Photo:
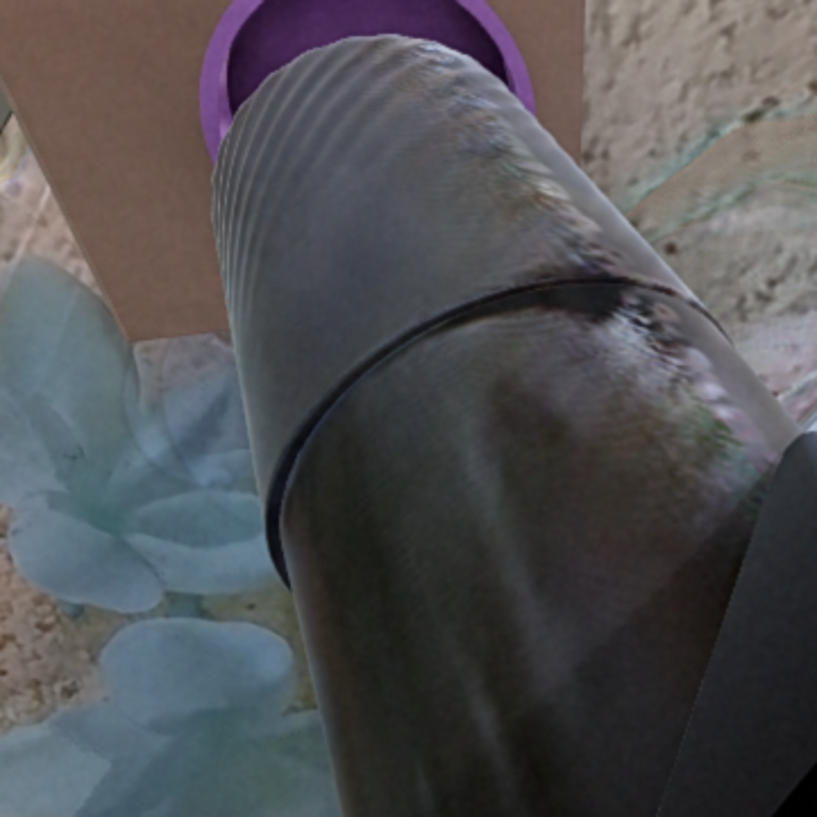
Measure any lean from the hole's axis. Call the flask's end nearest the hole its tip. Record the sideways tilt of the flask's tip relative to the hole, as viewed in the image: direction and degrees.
Left, 10°
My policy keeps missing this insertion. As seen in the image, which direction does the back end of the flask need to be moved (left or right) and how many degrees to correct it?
Left, 10 degrees
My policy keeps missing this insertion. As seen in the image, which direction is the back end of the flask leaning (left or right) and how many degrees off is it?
Right, 10 degrees
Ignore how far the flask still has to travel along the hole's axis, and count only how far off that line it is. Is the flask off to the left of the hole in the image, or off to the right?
It's off to the right.
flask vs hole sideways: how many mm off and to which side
1.7 mm, right
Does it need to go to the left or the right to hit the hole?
left
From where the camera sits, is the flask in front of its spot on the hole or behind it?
behind
